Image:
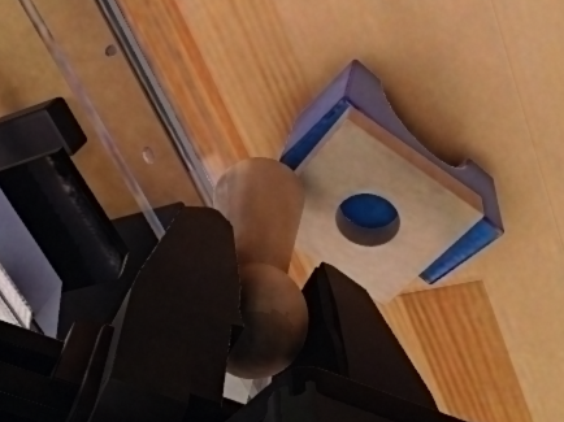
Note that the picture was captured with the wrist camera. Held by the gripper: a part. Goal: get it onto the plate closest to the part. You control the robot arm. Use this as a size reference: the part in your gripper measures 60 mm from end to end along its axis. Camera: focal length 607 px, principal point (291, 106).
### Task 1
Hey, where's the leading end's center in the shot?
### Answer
(259, 198)
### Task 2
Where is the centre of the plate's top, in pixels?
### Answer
(366, 220)
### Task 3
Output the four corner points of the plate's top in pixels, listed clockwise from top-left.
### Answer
(346, 118), (486, 216), (384, 308), (256, 223)
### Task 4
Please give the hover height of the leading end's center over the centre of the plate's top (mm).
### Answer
8.0
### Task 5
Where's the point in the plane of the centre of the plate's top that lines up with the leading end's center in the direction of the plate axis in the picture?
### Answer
(265, 181)
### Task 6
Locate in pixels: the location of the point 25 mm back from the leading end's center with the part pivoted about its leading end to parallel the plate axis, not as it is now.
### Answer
(233, 260)
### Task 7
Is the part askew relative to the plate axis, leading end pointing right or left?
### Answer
left
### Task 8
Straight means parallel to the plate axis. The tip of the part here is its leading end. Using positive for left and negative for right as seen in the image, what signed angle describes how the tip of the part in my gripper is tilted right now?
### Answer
10°
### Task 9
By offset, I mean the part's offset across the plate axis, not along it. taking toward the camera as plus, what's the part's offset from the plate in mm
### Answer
+3.6 mm
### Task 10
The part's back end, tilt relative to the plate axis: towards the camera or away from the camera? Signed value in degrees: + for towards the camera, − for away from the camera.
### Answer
11
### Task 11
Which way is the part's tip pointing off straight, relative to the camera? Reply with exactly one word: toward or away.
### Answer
away
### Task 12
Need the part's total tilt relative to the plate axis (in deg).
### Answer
15
